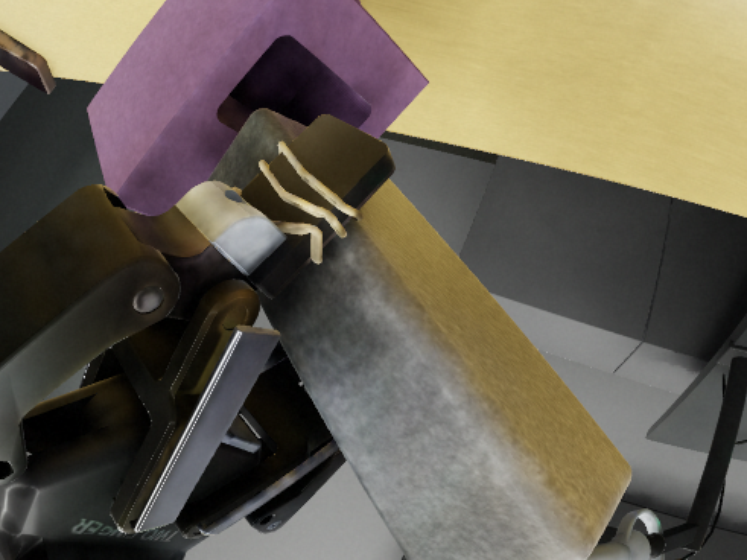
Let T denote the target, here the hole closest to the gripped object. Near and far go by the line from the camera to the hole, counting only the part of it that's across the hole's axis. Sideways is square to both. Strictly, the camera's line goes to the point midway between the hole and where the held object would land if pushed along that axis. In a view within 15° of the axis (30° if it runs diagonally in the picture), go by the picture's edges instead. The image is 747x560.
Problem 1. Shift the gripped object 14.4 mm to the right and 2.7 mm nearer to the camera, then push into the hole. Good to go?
No. Roll the gripped object 8° clockwise, as seen from its back end. Then make that move, and guide it straight in.

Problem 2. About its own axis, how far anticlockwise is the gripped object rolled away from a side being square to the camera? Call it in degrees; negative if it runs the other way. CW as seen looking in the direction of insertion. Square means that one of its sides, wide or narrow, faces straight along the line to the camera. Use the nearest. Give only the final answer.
26
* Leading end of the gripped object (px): x=287, y=168
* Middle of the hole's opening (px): x=300, y=111
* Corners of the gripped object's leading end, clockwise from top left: x=255, y=102, x=364, y=153, x=313, y=218, x=199, y=186
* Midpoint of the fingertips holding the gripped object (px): x=407, y=206
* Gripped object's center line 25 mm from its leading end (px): x=325, y=221
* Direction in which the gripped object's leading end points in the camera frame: [-0.45, -0.62, 0.64]
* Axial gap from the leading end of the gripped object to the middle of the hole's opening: 13.3 mm
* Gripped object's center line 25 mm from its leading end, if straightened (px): x=327, y=221
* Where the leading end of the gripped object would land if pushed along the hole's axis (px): x=270, y=144
